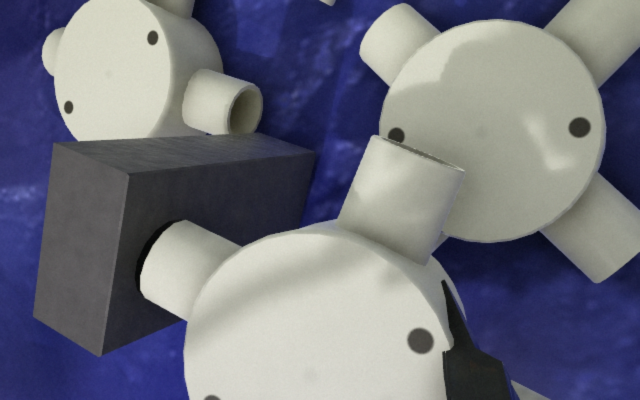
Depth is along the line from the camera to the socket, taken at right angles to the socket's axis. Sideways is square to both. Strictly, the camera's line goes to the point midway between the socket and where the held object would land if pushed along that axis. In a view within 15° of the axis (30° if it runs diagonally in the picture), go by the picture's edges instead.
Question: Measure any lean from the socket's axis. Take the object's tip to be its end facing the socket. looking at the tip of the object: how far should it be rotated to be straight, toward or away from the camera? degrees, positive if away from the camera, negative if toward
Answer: +10°
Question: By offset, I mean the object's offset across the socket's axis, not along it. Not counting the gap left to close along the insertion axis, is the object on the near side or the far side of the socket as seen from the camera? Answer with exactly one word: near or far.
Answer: near
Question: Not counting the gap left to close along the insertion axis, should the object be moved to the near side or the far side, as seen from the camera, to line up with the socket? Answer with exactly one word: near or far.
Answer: far
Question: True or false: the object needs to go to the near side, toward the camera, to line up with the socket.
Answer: False
